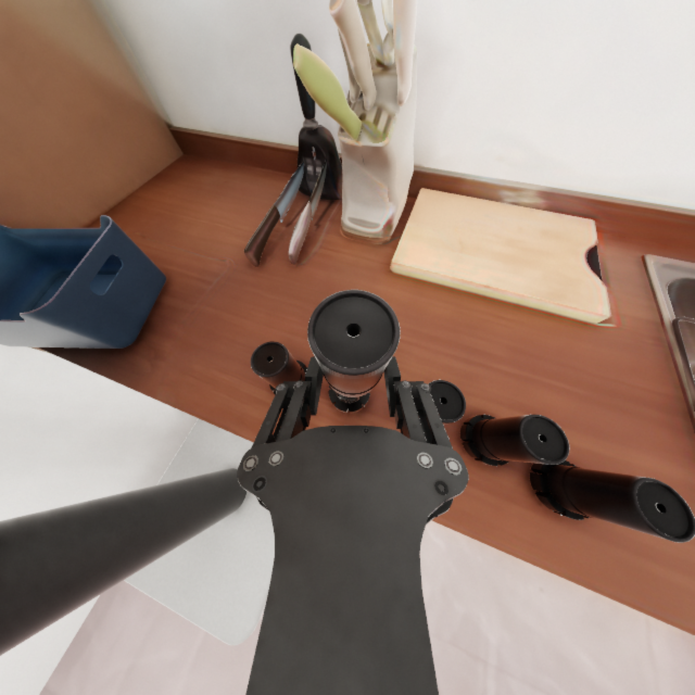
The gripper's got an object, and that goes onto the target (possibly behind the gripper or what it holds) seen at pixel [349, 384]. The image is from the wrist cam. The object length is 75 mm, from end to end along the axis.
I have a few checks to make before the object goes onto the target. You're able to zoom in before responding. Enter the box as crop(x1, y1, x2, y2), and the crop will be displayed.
crop(260, 270, 460, 470)
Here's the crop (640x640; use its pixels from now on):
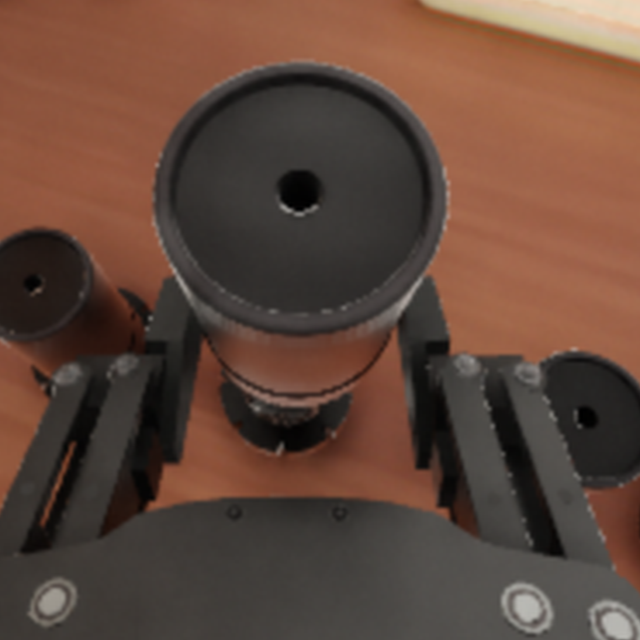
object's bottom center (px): (296, 315)
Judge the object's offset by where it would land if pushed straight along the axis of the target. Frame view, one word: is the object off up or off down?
down
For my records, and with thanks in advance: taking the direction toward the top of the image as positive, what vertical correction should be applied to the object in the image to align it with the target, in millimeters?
+10.7 mm
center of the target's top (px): (286, 365)
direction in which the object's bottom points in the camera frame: [0.02, 0.33, 0.94]
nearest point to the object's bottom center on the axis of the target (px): (282, 274)
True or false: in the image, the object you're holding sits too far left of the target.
False
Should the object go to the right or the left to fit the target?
It should go to the left.
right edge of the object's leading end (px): (385, 315)
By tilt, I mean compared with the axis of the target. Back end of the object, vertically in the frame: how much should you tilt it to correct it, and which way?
5°, up
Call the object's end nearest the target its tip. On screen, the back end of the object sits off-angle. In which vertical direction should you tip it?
Up
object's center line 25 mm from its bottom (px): (297, 287)
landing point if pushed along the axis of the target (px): (295, 393)
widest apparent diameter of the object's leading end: 178 px
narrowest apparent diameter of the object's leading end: 174 px
